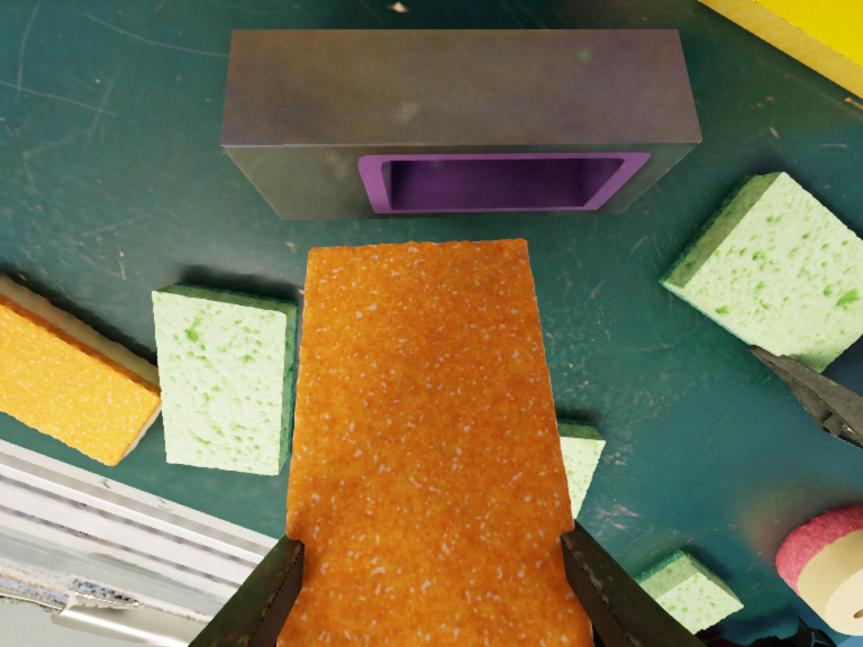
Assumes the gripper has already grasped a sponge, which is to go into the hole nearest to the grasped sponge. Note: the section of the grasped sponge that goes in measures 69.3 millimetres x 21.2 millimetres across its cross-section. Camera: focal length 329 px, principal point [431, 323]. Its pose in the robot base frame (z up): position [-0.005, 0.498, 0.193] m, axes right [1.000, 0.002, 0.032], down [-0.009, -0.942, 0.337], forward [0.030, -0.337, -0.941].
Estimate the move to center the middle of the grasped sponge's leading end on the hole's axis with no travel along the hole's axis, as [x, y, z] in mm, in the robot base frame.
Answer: [26.7, 3.3, 4.6]
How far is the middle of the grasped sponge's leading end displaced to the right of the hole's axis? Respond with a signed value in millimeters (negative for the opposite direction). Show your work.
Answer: Leading end at [418, 256], hole at [495, 186]
Gap along the axis ≈ 22.4 mm
Pushed straight in, it lands at [417, 197]
Its miss has a component of 78.9 px to the left
Scale that way ≈ 2.9 px/mm
Offset = 78.9 / 2.9 = 27.2 mm
Final answer: -27.2
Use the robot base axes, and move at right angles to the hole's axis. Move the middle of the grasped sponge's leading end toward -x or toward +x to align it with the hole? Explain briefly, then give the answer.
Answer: Move to the right ≈ 27.2 mm, along [0.99, 0.08, 0.10]
Move further from the camera ≈ -2.2 mm, along [0.13, -0.51, -0.85]
x: 27.2 × 0.99 + -2.2 × 0.13 = 26.6 mm
Final answer: +x
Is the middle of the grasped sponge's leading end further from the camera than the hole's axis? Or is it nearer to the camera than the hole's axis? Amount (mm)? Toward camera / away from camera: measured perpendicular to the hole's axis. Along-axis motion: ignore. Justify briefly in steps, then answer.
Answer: Leading end at [418, 256], hole at [495, 186]
Gap along the axis ≈ 22.4 mm
Pushed straight in, it lands at [417, 197]
Its miss has a component of 3.7 px further from the camera
Scale that way ≈ 1.69 px/mm
Offset = 3.7 / 1.69 = 2.2 mm
Final answer: Further, 2.2 mm
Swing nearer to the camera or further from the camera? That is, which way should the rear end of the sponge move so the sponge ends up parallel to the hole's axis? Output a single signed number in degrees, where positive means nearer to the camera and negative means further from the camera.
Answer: -8
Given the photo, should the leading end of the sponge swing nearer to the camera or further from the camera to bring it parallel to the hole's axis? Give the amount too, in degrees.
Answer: Nearer, 8 deg
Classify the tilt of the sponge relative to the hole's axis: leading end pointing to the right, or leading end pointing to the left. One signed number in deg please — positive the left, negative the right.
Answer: 2
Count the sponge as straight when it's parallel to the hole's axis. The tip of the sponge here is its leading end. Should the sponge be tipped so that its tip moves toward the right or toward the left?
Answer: Its tip should move toward the right.
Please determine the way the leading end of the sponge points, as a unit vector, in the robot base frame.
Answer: [-0.03, 0.78, -0.63]
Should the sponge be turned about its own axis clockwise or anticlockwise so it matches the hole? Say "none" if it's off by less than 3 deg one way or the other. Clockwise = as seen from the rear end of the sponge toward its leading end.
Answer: none
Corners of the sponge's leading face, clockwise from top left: [307, 243], [526, 235], [510, 267], [327, 275]
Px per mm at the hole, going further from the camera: 1.8
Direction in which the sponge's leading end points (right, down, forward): [-0.05, -0.94, 0.33]
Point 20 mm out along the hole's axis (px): [499, 241]
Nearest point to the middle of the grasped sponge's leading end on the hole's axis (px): [500, 248]
